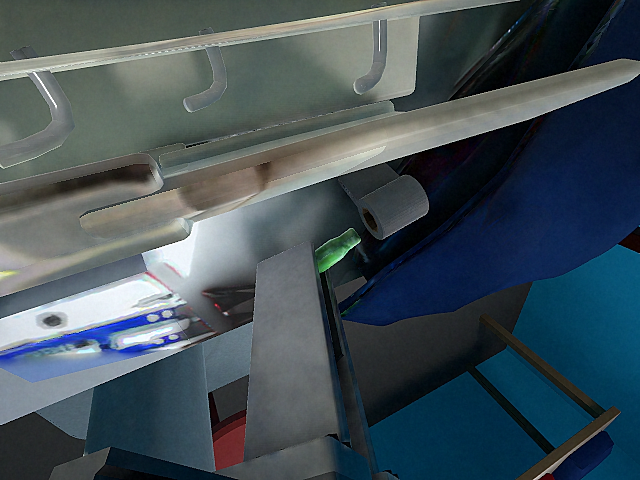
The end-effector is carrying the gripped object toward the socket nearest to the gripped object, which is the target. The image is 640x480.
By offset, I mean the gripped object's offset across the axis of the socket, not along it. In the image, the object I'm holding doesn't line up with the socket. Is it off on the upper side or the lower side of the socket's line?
lower

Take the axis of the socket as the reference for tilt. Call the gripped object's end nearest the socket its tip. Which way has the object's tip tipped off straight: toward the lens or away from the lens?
Toward the lens, by 10.2°.

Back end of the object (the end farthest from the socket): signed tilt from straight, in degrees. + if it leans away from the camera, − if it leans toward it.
10.2°

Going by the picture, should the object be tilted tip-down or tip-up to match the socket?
tip-down

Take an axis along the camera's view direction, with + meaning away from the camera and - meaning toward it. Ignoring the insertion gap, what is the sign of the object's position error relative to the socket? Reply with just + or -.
+
